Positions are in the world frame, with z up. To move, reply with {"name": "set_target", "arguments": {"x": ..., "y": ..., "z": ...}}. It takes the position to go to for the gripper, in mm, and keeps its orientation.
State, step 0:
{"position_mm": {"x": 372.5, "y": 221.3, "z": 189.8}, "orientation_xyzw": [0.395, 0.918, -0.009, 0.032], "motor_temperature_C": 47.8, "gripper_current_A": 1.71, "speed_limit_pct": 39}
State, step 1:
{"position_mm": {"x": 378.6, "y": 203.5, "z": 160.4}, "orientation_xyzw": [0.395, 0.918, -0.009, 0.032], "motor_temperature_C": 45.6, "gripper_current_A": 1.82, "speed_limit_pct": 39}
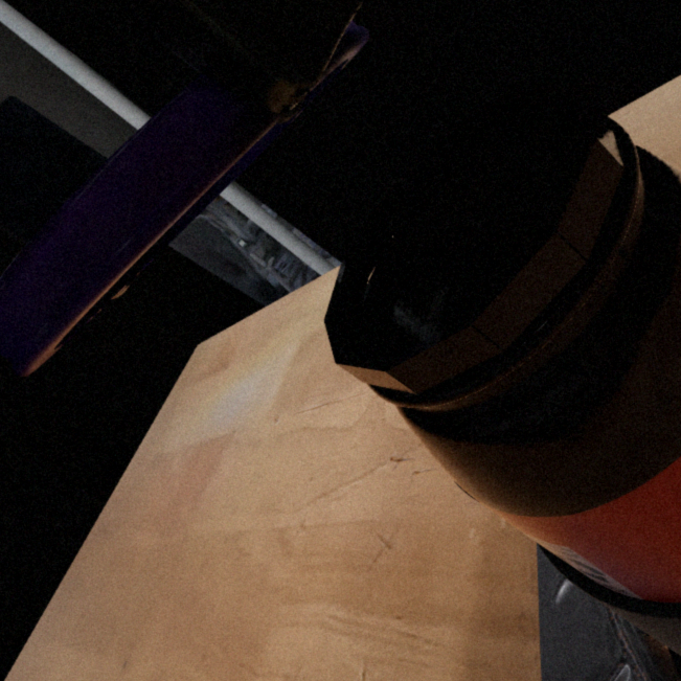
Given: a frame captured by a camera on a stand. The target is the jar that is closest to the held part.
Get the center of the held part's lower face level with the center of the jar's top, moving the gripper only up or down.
{"name": "set_target", "arguments": {"x": 378.6, "y": 203.5, "z": 129.3}}
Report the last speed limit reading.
39%
